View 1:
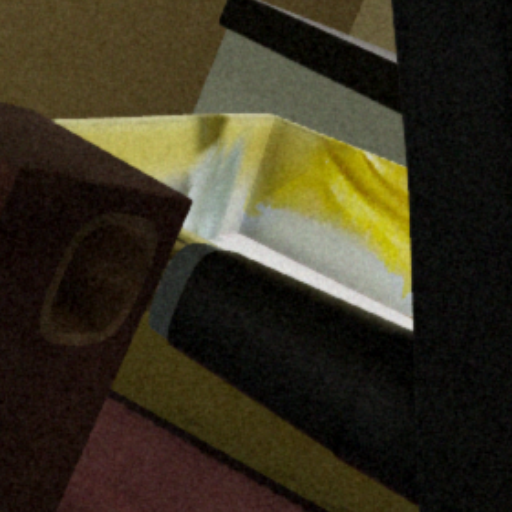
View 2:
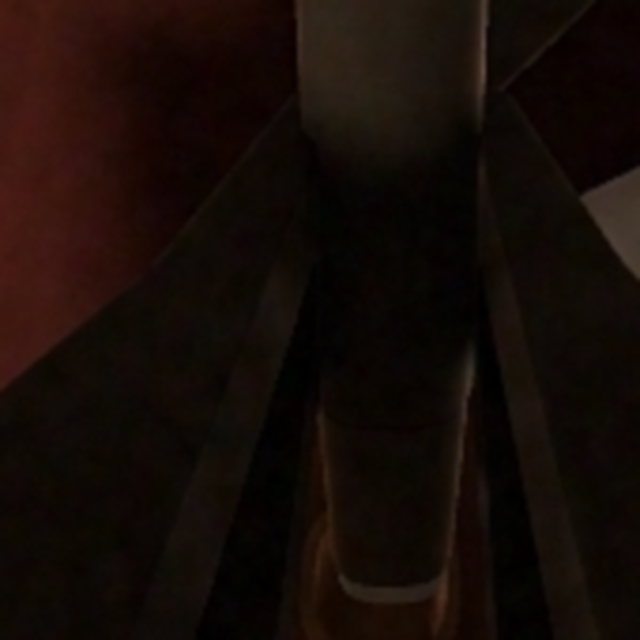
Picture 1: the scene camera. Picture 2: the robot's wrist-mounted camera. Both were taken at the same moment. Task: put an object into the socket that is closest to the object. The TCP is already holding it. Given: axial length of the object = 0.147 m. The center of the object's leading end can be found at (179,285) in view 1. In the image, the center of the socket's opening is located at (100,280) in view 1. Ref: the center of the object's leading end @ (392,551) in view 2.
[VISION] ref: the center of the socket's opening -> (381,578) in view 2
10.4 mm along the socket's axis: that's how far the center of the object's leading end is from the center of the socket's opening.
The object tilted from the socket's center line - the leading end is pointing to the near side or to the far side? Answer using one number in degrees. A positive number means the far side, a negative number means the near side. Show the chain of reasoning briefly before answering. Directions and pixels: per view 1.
Leading end at (179,285)
20 mm back along its center line: (332,368)
If it were straight, that would be at (322,373)
The difference has a component of 6.8 px to the far side
At about 3.91 px/mm, that's 6.8 / 3.91 = 1.7 mm
Its rear end leans asin(1.7 / 20) = 5° that way, so its leading end points to the near side
Final answer: -5
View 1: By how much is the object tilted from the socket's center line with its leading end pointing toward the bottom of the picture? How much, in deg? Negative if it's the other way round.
3
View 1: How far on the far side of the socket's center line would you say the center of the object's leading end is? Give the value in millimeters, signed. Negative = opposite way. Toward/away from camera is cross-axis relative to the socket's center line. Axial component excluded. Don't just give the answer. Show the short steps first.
View 1: leading end at (179,285), socket at (100,280)
View 2: leading end at (392,551), socket at (381,578)
Let g be the gap along the axis, d the offset away from view 1's camera, and s the offset downward in view 1
s ≈ -4.3 mm
In view 1 it looks 7.7 mm out along the axis: 0.83 g + 0.56 d + 0.01 s = 7.7
In view 2 it looks 0.8 mm across the axis (right is positive): -0.98 d + 0.18 s = 0.8
Solving: g = 10.4 mm, d = -1.6 mm
Final answer: -1.6
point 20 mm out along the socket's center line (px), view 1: (229,363)
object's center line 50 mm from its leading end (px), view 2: (395,144)
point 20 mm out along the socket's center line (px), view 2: (400,438)
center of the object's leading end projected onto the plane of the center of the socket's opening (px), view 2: (382,623)
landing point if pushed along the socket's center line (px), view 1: (113,244)
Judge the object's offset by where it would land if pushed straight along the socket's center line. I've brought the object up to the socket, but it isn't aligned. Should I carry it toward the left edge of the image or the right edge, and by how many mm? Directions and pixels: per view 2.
The left edge, 0.8 mm
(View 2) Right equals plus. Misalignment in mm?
0.8 mm
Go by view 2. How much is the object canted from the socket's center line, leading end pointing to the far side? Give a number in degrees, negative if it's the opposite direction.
2
